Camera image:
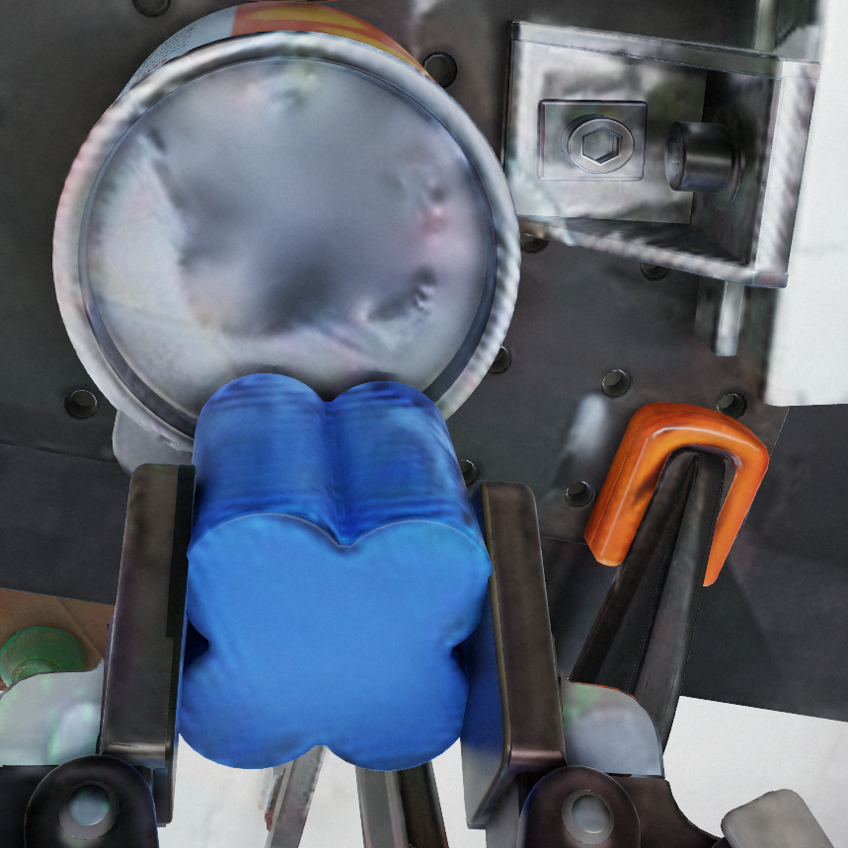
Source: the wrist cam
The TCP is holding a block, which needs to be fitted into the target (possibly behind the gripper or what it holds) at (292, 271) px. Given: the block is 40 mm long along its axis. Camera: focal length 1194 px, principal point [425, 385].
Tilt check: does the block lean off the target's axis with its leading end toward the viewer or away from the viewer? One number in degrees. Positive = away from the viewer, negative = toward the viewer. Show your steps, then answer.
If it were straight, the block would be seen about 28° from end-on
It's seen about 29° from end-on
Its back end leans 29 - 28 = 1° away from the viewer, so its leading end points toward the viewer
So: -1

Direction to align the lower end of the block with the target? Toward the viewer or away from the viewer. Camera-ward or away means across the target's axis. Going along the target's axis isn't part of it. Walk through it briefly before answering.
Leading end at [317, 489], target at [292, 271]
Gap along the axis ≈ 1.2 mm
Pushed straight in, it lands at [317, 485]
Its miss has a component of 215.2 px away from the viewer
Scale that way ≈ 6.38 px/mm
Offset = 215.2 / 6.38 = 33.7 mm
So: Toward

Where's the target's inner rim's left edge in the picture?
[81, 291]

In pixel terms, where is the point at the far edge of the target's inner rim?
[311, 457]

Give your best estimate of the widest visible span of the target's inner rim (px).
415 px

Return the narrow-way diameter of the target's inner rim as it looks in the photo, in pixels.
397 px

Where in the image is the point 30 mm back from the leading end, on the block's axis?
[328, 602]

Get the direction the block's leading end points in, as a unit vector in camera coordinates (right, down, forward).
[-0.13, -0.40, 0.91]

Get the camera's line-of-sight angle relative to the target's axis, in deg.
17°

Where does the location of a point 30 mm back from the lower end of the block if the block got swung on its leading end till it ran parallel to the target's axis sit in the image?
[329, 599]
